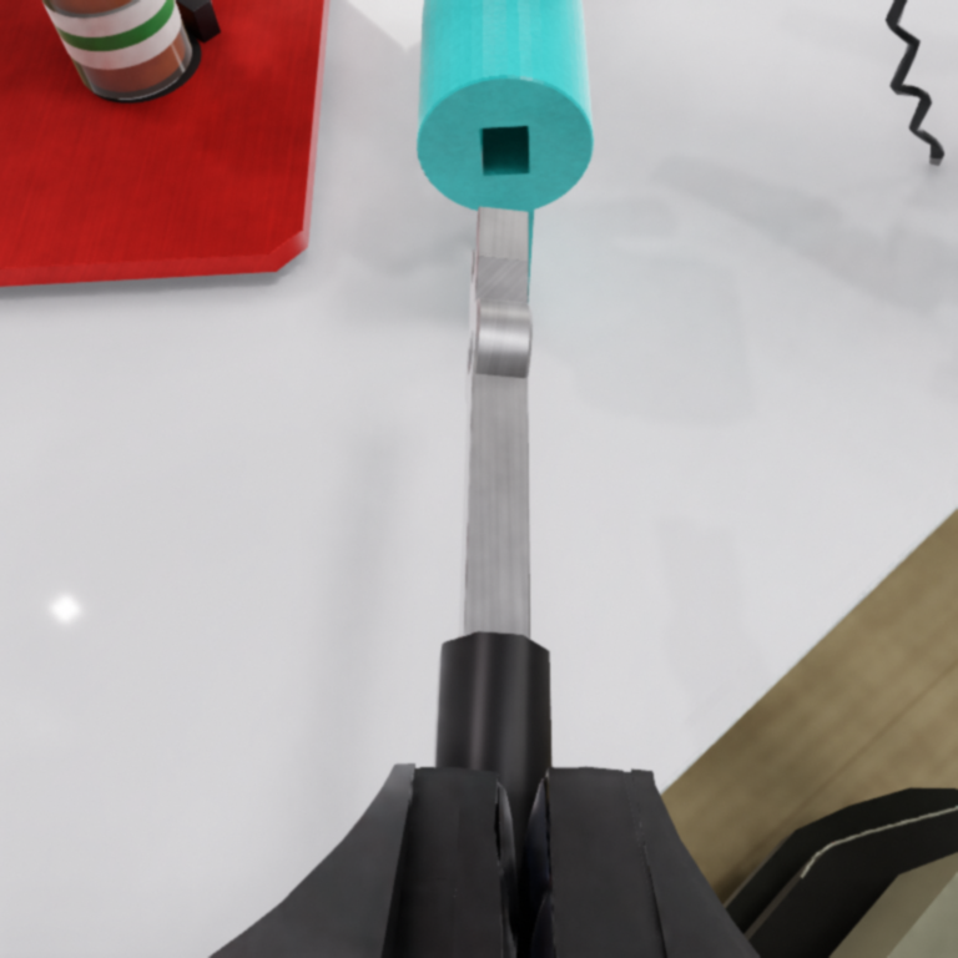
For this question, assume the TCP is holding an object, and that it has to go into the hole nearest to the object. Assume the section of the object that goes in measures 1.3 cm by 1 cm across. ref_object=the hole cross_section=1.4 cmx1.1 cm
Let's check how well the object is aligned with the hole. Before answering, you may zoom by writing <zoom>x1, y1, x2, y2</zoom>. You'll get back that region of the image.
<zoom>240, 20, 710, 490</zoom>
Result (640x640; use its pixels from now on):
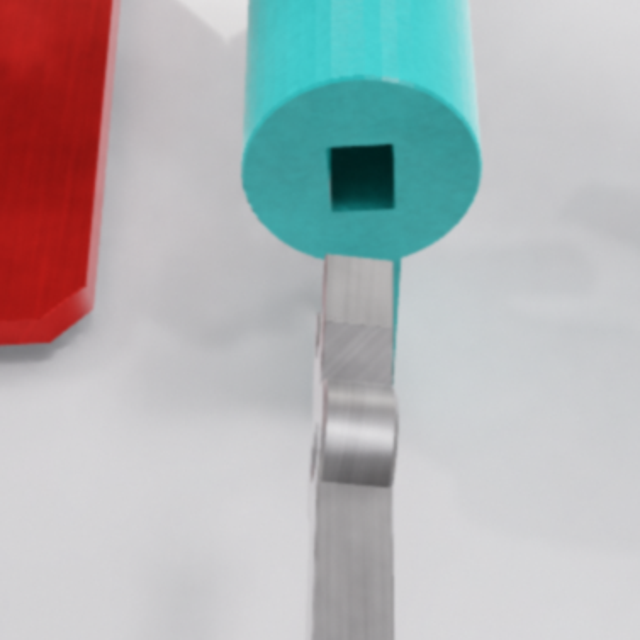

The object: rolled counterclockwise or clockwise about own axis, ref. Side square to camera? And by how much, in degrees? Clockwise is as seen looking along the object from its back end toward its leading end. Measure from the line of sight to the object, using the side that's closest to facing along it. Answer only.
Clockwise, 7°

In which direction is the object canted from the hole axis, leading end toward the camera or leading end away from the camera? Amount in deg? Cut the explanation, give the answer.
Away, 6°

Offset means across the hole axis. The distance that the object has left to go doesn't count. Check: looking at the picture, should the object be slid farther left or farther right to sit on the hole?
Farther right

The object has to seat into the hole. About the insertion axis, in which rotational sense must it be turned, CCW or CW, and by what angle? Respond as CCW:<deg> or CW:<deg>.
CCW:10

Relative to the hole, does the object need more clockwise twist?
No.

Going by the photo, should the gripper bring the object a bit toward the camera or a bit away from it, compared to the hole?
A bit away from the camera, 8.5 mm.

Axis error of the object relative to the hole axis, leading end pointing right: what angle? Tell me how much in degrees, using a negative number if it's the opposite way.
1

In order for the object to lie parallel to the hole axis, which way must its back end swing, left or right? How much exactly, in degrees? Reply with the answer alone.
Right, 1°

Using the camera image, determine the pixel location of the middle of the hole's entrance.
[361, 179]

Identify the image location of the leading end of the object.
[353, 290]

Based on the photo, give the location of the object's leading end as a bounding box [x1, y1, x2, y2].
[315, 252, 393, 325]

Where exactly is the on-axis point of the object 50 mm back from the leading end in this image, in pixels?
[349, 553]

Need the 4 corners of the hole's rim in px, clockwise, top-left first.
[326, 147], [393, 144], [395, 209], [331, 212]

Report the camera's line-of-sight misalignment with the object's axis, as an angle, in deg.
41°

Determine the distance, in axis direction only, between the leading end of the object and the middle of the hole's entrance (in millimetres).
32.5 mm

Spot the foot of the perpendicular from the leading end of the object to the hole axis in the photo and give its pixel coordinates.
[364, 328]

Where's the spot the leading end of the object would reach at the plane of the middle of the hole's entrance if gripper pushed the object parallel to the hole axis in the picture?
[351, 138]

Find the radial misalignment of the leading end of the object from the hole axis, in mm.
8.6 mm
